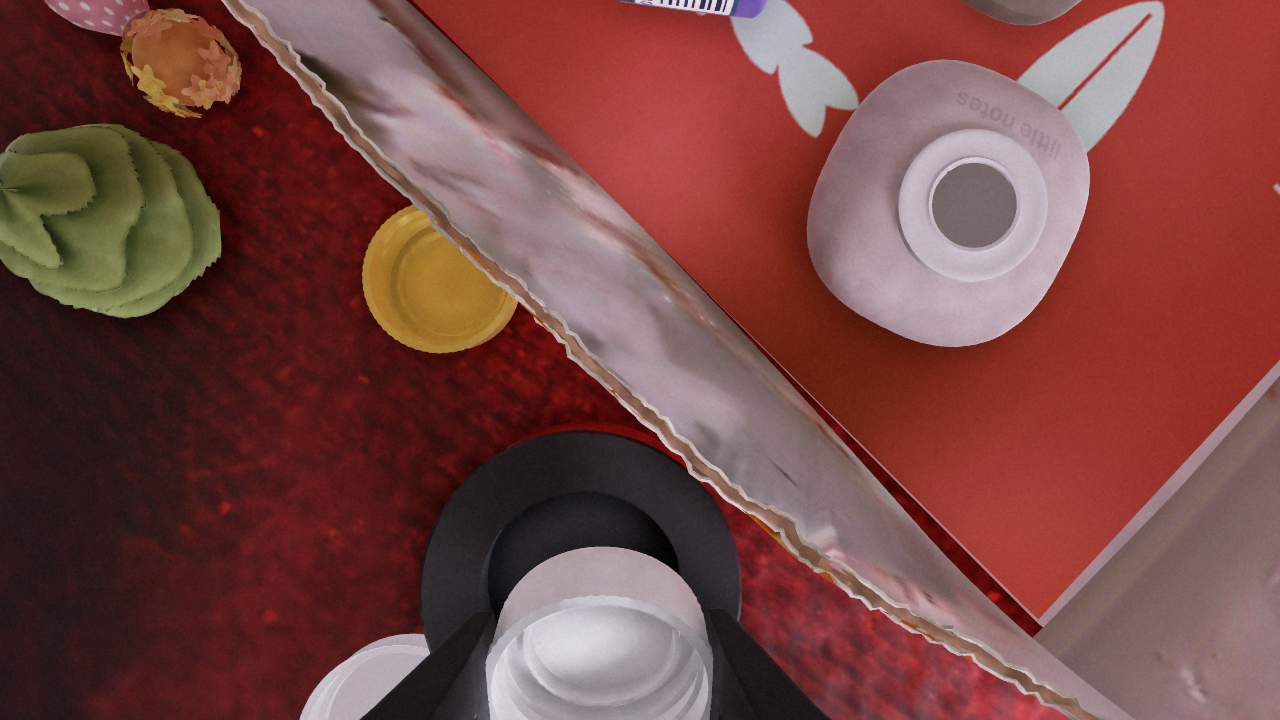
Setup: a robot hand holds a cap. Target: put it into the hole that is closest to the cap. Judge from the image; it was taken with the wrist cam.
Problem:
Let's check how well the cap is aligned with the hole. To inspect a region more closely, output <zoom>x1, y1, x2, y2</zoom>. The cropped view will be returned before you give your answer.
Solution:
<zoom>360, 320, 760, 720</zoom>
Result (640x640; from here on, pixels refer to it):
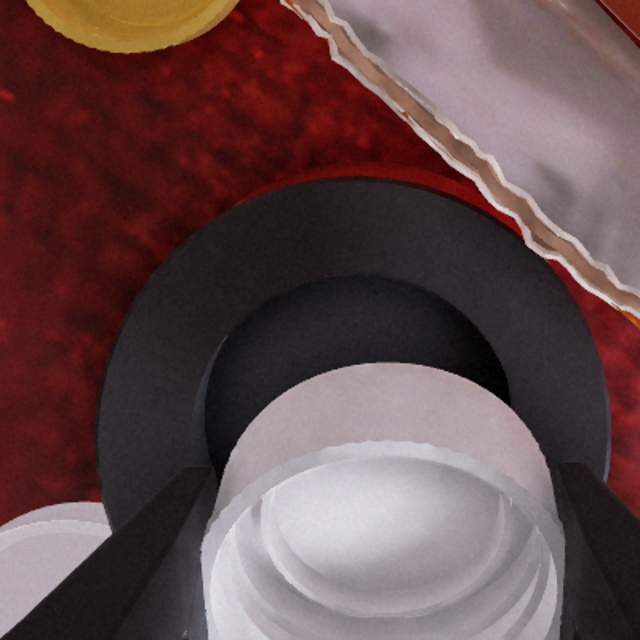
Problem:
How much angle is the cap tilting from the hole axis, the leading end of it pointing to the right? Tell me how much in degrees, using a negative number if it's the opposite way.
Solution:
-2
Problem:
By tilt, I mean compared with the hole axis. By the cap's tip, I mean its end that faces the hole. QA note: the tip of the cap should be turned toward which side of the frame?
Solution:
Right
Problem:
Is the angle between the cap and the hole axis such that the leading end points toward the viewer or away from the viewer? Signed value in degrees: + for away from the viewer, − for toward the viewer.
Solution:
-21
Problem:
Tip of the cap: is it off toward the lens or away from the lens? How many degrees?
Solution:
Toward the lens, 21°
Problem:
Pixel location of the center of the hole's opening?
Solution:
[354, 435]
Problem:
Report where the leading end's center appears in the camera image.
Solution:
[387, 491]
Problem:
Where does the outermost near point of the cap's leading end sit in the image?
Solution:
[407, 355]
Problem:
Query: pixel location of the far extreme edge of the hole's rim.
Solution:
[335, 599]
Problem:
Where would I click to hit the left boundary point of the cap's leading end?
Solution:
[226, 479]
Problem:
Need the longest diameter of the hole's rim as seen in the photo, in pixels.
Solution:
329
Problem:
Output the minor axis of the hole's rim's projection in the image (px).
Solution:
322
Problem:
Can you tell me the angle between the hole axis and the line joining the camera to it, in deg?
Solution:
18
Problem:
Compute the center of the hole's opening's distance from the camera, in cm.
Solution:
13.6 cm
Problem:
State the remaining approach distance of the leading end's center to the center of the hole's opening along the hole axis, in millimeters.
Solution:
16.8 mm
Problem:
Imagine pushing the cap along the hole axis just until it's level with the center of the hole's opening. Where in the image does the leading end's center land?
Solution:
[391, 438]
